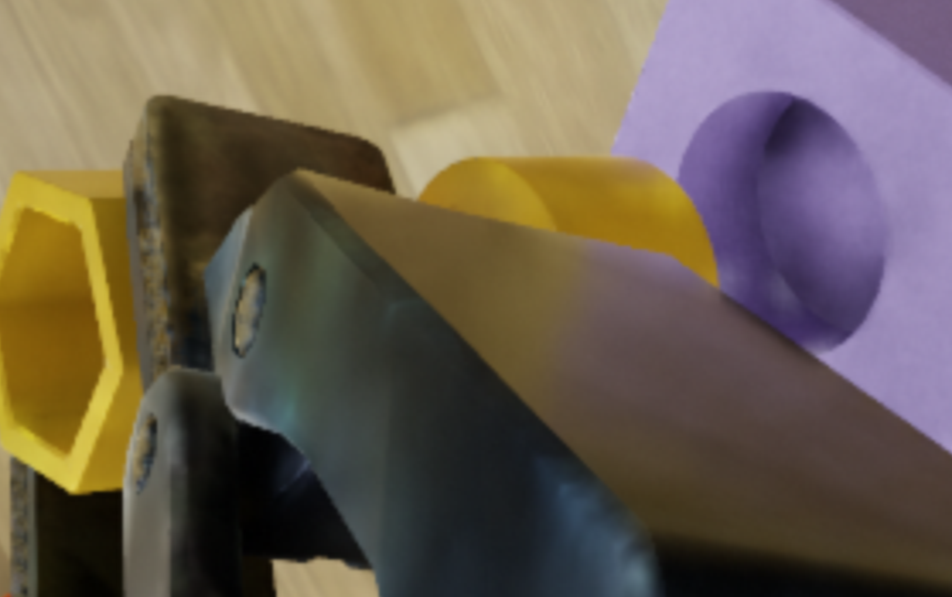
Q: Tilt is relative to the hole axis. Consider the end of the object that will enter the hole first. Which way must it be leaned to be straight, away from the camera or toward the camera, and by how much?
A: Away from the camera, 2°
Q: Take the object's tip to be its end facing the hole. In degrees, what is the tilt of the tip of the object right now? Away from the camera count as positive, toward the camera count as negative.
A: -2°
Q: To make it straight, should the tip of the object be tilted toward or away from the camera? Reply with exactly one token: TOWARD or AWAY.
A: AWAY
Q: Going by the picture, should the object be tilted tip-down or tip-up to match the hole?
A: tip-up
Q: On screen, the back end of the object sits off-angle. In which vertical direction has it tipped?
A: Up
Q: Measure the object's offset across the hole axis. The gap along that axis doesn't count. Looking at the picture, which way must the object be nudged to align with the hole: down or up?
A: Up
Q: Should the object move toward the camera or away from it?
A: toward
